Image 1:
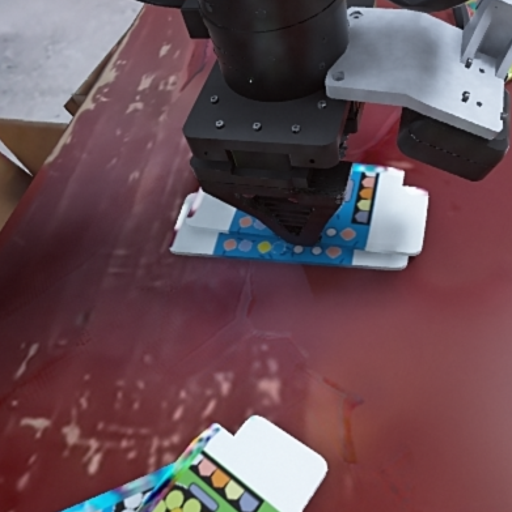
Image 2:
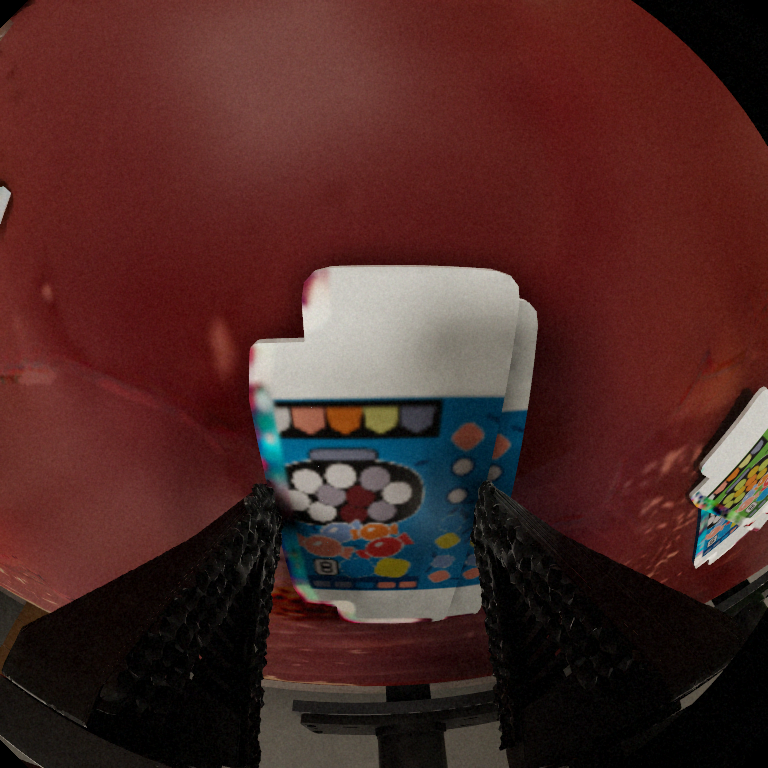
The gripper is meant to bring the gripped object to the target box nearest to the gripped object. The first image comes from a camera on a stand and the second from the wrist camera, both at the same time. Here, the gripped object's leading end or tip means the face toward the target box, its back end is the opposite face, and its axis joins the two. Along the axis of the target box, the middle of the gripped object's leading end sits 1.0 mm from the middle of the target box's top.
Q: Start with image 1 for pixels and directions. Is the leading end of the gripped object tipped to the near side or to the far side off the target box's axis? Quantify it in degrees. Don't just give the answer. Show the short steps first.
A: If it were straight, the gripped object would be seen about 40° from end-on
It's seen about 40° from end-on
Its back end leans 40 - 40 = 0°
So: 0°

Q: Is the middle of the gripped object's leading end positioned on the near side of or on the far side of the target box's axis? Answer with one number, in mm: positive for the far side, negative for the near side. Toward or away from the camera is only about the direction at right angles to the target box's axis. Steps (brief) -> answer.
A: Image 1: leading end at (307, 201), target box at (290, 216)
Image 2: leading end at (375, 511), target box at (414, 526)
Let g be the gap along the axis, d the offset away from image 1's camera, and s the offset to the right in image 1
s ≈ 12.1 mm
In image 1 it looks 6.3 mm out along the axis: 0.62 g + 0.78 d - 0.02 s = 6.3
In image 2 it looks -10.5 mm across the axis (right is positive): -0.97 d - 0.26 s = -10.5
Solving: g = 1.0 mm, d = 7.6 mm
So: 7.6

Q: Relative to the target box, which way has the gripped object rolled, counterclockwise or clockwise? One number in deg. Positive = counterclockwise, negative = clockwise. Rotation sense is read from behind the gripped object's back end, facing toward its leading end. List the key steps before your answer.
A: Across its leading end, its midline runs from (201, 190) to (427, 213)
Matched to the target box, that would run from (199, 196) to (427, 206)
So it's rolled about 4° clockwise
So: -4
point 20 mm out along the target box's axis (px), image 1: (284, 194)
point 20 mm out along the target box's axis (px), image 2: (420, 579)
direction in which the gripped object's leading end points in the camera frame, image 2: [-0.02, -0.44, 0.90]
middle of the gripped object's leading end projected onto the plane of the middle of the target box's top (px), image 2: (375, 509)
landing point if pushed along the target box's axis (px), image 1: (308, 202)
